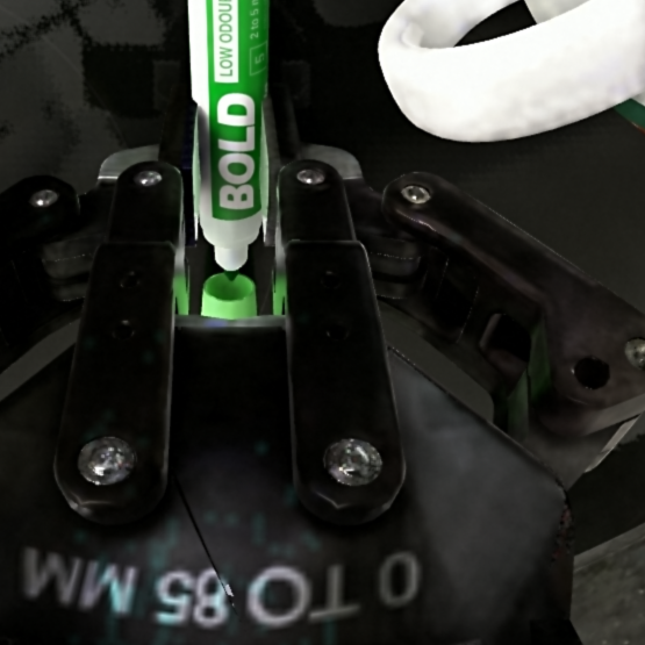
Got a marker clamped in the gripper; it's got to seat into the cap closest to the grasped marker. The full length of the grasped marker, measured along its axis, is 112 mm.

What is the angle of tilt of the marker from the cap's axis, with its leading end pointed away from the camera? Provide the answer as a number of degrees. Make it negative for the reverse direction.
10
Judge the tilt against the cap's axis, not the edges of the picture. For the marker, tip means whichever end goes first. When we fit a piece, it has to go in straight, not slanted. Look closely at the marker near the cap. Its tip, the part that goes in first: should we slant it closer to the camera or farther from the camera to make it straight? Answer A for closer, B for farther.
A
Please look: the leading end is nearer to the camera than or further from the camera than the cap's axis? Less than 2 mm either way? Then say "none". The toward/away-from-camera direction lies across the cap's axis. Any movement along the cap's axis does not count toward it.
Further
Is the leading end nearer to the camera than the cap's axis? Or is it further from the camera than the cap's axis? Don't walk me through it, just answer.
Further
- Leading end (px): (231, 279)
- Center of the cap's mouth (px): (229, 286)
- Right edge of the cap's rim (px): (252, 286)
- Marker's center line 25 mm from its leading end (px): (230, 214)
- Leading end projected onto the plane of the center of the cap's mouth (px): (231, 281)
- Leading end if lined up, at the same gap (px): (229, 284)
